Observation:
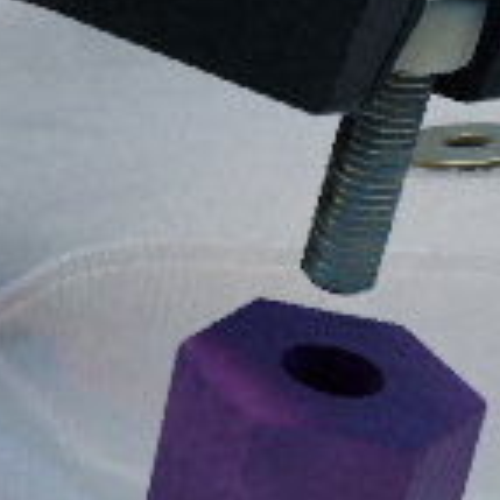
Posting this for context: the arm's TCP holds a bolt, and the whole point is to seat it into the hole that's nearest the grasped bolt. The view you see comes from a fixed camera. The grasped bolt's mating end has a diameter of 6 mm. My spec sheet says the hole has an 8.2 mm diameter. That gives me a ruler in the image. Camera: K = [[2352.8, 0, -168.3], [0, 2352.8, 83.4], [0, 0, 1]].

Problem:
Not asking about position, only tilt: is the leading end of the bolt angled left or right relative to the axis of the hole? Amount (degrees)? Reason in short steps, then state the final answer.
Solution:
Leading end at (335, 279)
10 mm back along its center line: (366, 170)
If it were straight, that would be at (362, 164)
The difference has a component of 5.3 px right
At about 13.37 px/mm, that's 5.3 / 13.37 = 0.4 mm
Its tail end leans asin(0.4 / 10) = 2° that way, so its leading end points left
So: 2 degrees left

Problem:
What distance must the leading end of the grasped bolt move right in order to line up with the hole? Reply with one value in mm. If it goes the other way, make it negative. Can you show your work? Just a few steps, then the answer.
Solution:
Leading end at (335, 279), hole at (332, 370)
Gap along the axis ≈ 7.1 mm
Pushed straight in, it lands at (317, 358)
Its miss has a component of 17.6 px left
Scale that way ≈ 12.93 px/mm
Offset = 17.6 / 12.93 = 1.4 mm
So: 1.4

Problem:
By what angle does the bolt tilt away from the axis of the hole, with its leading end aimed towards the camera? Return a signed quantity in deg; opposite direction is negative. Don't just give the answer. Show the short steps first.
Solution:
If it were straight, the bolt would be seen about 65° from end-on
It's seen about 60° from end-on
Its tail end leans 65 - 60 = 5° towards the camera, so its leading end points away from the camera
So: -5

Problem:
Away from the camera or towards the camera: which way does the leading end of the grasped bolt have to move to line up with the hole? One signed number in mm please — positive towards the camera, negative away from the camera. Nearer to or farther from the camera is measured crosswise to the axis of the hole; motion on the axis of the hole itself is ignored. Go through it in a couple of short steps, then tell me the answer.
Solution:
Leading end at (335, 279), hole at (332, 370)
Gap along the axis ≈ 7.1 mm
Pushed straight in, it lands at (317, 358)
Its miss has a component of 8.1 px away from the camera
Scale that way ≈ 5.78 px/mm
Offset = 8.1 / 5.78 = 1.4 mm
So: 1.4
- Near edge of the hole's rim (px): (327, 394)
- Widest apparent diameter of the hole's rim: 107 px
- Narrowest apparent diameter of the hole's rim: 48 px
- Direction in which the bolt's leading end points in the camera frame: [-0.14, 0.88, 0.46]
